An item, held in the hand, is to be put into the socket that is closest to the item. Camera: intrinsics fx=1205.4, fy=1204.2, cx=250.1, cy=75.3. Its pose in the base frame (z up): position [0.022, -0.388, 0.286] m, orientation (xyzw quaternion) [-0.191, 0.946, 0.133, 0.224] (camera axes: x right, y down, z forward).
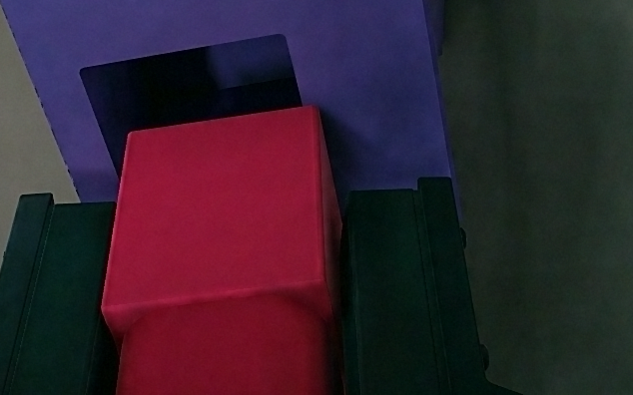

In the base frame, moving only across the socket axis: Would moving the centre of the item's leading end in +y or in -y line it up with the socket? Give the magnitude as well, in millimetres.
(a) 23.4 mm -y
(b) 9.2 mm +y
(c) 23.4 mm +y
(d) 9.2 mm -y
d
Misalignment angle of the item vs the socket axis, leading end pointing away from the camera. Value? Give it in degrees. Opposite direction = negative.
0
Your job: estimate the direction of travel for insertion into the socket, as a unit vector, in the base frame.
[0.54, -0.26, -0.80]
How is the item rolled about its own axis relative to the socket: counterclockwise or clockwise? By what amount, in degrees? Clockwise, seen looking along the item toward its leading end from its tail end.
clockwise, 1°
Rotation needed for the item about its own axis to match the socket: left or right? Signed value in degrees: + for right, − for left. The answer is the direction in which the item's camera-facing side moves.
-1
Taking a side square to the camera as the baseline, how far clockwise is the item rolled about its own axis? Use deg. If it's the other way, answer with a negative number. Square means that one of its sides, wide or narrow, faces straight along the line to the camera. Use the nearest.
-13
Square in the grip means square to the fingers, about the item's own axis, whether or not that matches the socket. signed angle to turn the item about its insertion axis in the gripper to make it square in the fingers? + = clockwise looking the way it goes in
+7°
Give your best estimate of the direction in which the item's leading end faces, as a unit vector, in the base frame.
[0.53, -0.25, -0.81]
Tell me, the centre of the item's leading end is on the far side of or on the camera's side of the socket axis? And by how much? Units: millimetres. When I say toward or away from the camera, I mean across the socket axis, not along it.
far side, 11.5 mm
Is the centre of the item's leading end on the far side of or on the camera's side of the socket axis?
far side
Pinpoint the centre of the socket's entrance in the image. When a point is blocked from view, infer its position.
(205, 134)
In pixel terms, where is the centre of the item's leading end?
(240, 191)
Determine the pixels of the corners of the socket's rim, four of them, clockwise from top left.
(77, 68), (284, 32), (324, 195), (135, 224)
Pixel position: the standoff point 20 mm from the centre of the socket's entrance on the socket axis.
(199, 219)
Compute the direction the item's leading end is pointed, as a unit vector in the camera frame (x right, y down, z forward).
[0.02, -0.58, 0.81]
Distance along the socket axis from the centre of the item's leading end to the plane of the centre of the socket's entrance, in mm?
0.5 mm
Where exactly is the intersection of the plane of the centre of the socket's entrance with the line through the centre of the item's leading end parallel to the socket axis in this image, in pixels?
(240, 189)
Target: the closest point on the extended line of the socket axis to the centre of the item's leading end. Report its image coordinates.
(205, 136)
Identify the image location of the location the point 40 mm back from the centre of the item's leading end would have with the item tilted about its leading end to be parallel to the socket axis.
(234, 381)
